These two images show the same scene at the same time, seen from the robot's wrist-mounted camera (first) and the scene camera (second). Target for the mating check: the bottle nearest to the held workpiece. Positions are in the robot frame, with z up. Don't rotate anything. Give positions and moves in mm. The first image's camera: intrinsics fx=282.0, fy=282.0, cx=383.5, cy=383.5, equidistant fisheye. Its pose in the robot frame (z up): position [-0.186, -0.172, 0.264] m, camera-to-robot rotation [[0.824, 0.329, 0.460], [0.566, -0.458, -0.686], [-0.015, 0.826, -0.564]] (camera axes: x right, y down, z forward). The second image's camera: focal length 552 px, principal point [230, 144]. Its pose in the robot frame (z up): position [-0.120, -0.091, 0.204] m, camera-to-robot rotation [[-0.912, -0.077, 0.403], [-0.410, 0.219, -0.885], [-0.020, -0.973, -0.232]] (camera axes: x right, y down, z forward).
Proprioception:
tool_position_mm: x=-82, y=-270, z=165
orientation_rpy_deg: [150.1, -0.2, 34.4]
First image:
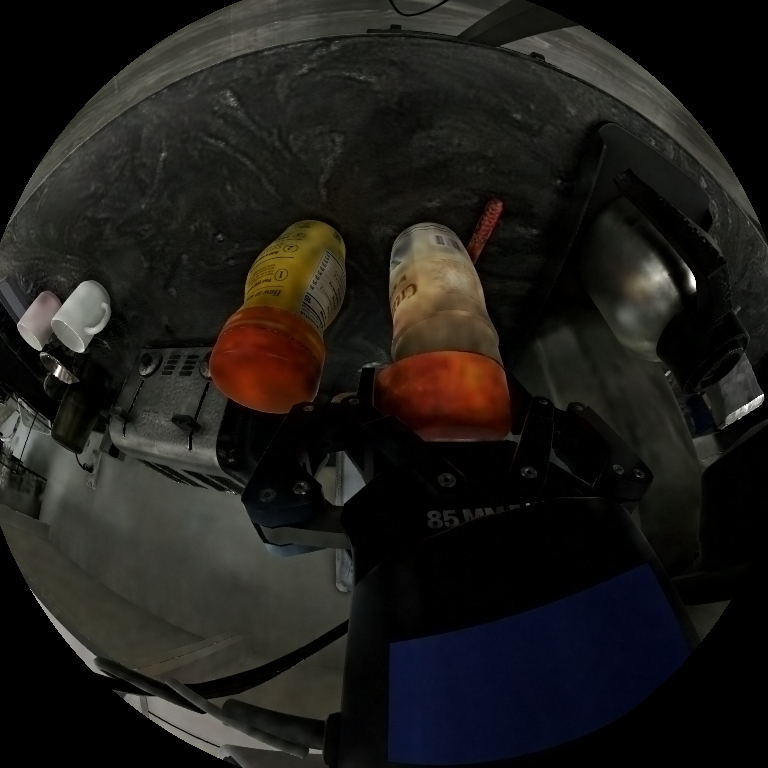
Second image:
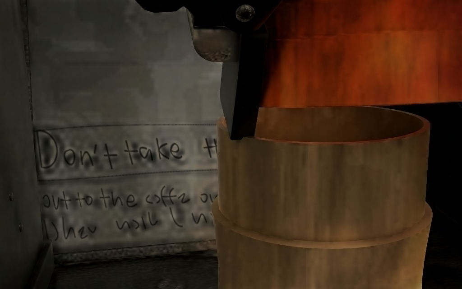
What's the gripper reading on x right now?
-82
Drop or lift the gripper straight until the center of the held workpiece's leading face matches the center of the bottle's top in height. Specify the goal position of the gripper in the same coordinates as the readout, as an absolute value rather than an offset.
x=-82, y=-270, z=157
